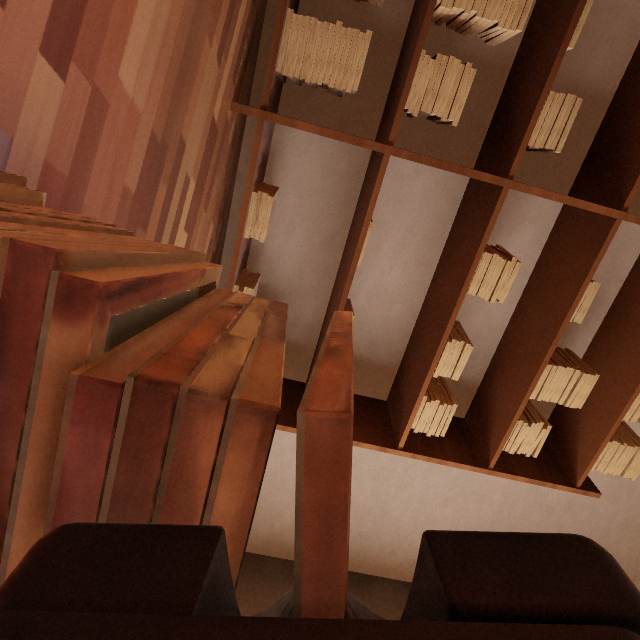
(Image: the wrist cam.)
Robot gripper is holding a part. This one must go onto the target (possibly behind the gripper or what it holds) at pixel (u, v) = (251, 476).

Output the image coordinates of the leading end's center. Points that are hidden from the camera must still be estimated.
(321, 493)

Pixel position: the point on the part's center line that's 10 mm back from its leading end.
(341, 494)

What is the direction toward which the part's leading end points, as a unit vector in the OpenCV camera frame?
[-1.00, -0.03, 0.07]

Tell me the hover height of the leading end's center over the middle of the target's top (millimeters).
35

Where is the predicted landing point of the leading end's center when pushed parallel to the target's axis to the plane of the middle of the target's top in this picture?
(251, 479)

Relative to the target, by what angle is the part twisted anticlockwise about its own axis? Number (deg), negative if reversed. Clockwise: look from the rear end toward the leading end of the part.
-1

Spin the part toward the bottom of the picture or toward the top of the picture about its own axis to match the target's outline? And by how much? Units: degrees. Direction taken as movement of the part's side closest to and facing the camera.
1° down

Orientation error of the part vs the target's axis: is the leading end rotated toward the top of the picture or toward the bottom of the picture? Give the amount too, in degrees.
8° down

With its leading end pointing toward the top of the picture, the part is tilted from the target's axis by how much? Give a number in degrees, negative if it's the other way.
-8

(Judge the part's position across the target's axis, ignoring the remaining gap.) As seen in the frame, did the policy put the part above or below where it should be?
Below

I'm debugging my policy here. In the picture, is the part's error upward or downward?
Downward

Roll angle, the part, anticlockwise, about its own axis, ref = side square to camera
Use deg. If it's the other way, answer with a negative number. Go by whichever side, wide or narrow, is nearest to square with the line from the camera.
28

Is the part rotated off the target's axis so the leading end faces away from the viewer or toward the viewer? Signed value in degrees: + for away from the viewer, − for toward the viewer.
13

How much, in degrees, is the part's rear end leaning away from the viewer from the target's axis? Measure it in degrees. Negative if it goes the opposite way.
-13
